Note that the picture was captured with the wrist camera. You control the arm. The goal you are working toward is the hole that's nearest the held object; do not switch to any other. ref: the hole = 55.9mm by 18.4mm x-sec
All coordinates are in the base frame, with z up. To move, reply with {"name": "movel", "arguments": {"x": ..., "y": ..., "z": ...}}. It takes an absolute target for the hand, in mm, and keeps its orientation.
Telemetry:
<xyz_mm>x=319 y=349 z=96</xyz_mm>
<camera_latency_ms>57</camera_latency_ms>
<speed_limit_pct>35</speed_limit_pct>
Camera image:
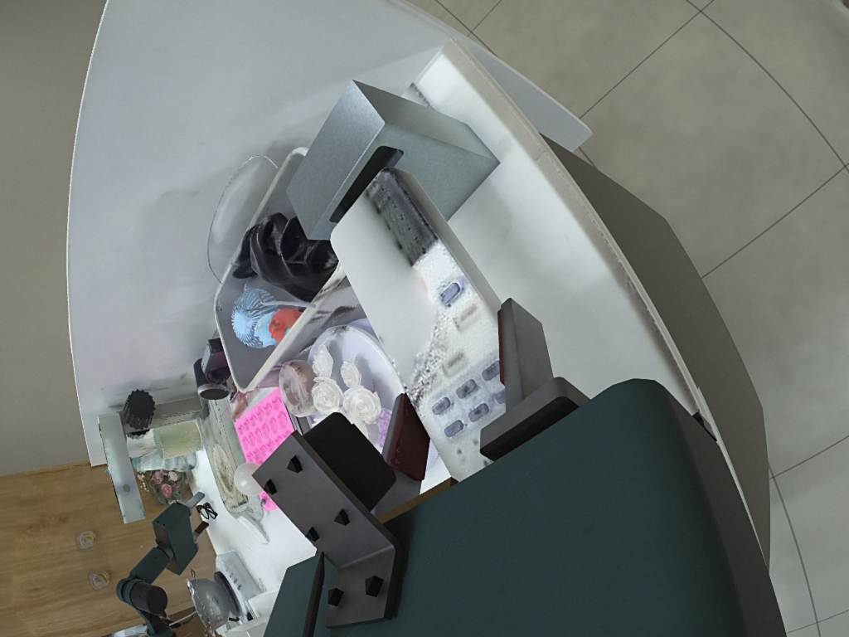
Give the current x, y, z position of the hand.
x=319 y=349 z=96
